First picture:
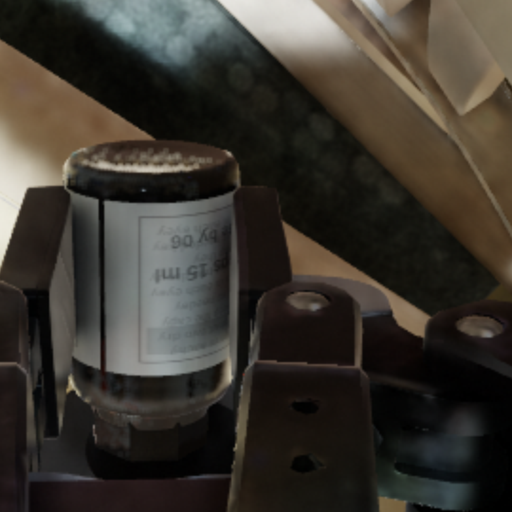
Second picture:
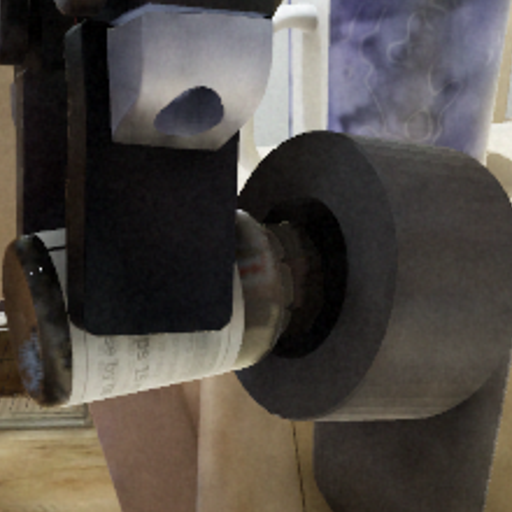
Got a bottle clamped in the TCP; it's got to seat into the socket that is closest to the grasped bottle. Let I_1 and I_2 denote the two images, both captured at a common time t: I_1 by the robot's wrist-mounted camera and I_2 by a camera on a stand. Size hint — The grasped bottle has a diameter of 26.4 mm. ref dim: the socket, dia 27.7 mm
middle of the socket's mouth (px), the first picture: (169, 445)
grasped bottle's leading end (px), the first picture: (149, 435)
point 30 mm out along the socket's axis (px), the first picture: (160, 288)
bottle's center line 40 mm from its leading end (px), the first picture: (150, 195)
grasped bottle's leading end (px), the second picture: (291, 277)
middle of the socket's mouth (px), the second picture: (291, 277)
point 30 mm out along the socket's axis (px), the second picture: (130, 268)
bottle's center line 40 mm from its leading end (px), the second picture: (59, 318)
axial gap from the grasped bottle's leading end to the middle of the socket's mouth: 2 mm
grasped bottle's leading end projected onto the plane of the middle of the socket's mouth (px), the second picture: (303, 277)
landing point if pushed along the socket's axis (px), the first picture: (150, 446)

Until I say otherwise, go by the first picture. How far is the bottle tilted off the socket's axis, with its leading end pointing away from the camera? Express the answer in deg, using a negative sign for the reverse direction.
-12

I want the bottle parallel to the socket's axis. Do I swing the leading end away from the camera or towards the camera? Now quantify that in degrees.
away, 12°

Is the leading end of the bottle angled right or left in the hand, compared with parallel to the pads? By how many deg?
left, 1°

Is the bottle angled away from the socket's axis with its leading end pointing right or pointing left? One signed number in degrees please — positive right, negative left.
-4

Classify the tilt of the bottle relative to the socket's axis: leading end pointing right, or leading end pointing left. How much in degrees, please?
left, 4°

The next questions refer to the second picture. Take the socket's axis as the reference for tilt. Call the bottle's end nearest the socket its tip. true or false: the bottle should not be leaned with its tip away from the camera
false

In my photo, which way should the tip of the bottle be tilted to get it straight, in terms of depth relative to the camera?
Away from the camera
